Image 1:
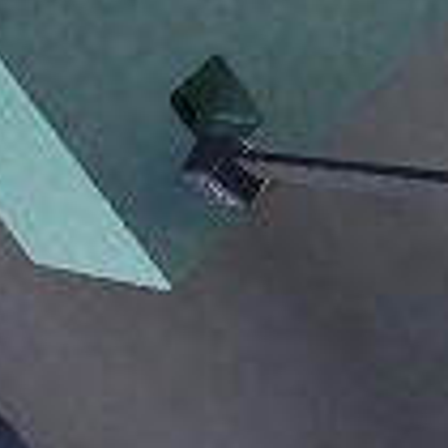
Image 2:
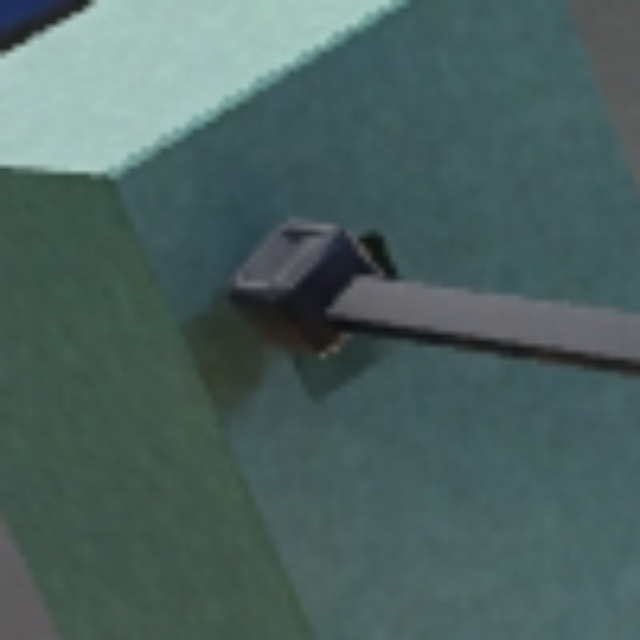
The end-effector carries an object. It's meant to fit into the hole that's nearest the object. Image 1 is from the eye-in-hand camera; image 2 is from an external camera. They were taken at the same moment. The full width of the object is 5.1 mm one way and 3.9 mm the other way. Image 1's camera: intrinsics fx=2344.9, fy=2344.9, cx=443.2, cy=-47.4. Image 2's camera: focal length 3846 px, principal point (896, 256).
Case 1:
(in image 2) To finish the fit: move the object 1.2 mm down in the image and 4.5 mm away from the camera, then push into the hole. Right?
Not yet. Roll the object 16.1 degrees clockwise, as seen from its tail end. Then make that move, and guide it straight in.
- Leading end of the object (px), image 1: (210, 167)
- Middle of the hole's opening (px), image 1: (217, 109)
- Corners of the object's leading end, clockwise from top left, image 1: (199, 129), (245, 164), (220, 206), (174, 171)
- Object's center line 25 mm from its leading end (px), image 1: (382, 188)
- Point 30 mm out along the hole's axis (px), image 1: (423, 121)
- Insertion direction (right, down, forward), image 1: [-0.55, 0.03, 0.83]
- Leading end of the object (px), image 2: (273, 282)
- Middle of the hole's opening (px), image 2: (344, 315)
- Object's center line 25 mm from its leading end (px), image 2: (603, 328)
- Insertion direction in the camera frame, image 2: [-0.68, -0.06, 0.73]
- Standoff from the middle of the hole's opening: 0.5 mm
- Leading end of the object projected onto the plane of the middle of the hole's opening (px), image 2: (268, 281)
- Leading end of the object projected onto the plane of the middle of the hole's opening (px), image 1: (207, 167)

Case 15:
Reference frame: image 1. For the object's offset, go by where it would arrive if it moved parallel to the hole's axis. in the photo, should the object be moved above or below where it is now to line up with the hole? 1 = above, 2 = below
1

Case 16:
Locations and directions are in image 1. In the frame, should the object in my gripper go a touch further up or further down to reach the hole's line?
up
